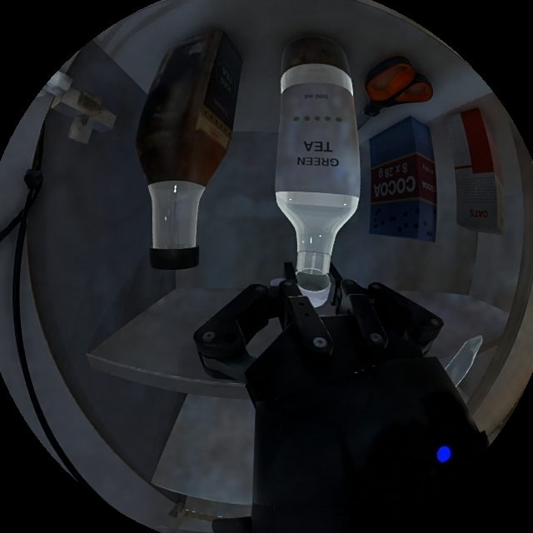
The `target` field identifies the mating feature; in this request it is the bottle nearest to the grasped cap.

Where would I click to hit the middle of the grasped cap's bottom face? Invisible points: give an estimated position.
(312, 279)

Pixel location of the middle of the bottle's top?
(312, 271)

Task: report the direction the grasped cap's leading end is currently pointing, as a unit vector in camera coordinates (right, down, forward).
[-0.01, -0.81, -0.58]

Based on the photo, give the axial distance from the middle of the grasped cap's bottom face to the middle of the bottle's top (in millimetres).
6.5

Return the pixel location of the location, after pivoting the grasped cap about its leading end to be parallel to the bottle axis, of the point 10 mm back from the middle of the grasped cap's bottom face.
(310, 291)

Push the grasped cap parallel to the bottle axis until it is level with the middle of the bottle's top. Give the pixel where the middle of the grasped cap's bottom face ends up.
(313, 271)

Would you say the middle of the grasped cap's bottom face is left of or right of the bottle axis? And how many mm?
0.5 mm right

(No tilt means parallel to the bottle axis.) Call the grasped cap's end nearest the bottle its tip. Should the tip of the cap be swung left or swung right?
It should be swung left.

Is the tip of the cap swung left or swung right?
It's swung right.

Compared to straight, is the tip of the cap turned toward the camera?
Yes

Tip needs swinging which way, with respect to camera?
Away from the camera.

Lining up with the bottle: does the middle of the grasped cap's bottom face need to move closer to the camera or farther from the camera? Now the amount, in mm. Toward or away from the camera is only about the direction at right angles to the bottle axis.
Can't tell exactly from this view: probably between 4.0 mm closer and 13.0 mm farther. A closer look or another angle would help.
